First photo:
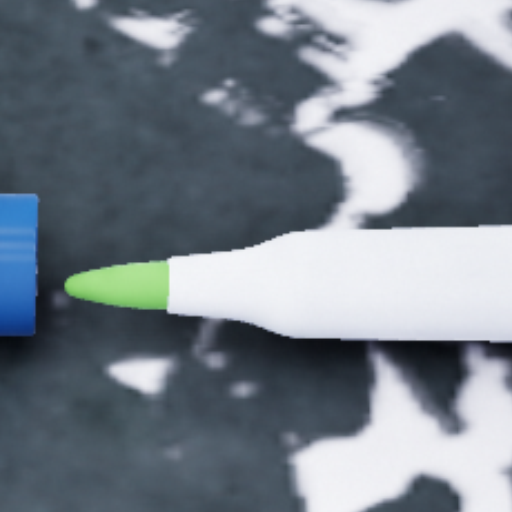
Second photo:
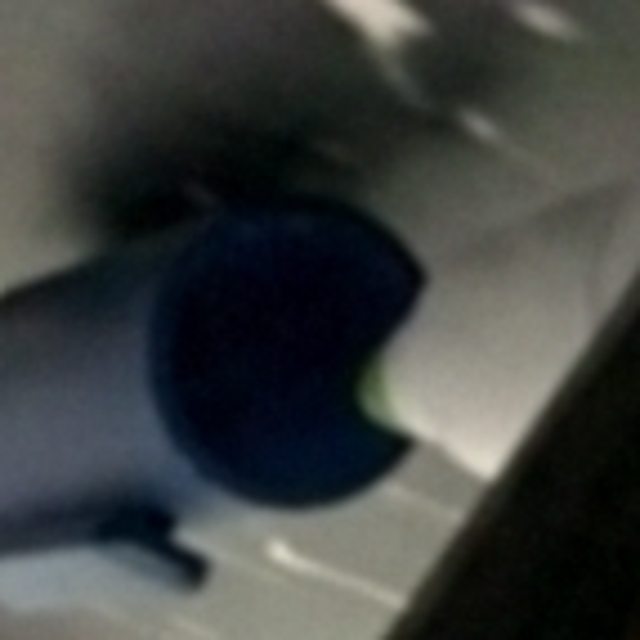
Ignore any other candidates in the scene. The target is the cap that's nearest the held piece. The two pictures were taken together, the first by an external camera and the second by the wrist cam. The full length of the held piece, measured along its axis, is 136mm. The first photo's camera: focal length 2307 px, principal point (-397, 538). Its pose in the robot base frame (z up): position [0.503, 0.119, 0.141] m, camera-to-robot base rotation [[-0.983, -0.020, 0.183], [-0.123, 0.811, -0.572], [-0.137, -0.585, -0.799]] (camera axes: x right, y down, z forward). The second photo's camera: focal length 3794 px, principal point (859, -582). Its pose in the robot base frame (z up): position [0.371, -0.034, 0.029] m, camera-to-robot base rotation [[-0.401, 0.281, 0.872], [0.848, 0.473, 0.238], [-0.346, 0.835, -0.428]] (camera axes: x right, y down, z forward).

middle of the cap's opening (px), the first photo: (36, 265)
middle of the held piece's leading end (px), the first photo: (64, 286)
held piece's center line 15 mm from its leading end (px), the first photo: (268, 284)
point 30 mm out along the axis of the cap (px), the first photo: (444, 265)
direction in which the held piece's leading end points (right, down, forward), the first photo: [-0.98, -0.01, 0.17]
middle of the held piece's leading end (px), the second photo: (377, 391)
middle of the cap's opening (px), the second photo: (300, 351)
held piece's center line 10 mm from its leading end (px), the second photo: (465, 370)
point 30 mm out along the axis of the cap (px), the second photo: (594, 273)
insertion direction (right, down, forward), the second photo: [-0.40, 0.28, 0.87]
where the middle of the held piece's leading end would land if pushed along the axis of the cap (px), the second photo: (359, 395)
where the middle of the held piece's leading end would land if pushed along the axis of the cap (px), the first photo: (35, 285)

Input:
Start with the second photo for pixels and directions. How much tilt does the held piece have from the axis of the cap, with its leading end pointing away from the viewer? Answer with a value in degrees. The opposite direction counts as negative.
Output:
0.6

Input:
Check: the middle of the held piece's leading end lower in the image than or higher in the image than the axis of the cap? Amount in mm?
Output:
lower, 1.9 mm

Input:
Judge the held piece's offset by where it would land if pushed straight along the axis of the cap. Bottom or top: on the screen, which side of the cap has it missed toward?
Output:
bottom

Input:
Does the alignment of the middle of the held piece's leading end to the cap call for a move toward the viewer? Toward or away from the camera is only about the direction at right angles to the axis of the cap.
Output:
yes

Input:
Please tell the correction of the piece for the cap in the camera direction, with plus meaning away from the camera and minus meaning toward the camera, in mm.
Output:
-1.8 mm

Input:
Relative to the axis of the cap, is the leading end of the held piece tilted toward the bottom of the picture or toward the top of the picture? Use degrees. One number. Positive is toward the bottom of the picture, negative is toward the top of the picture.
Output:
0.4

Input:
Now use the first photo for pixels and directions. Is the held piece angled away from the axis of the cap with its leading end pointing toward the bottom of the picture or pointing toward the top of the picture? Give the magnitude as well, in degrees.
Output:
down, 0.5 degrees
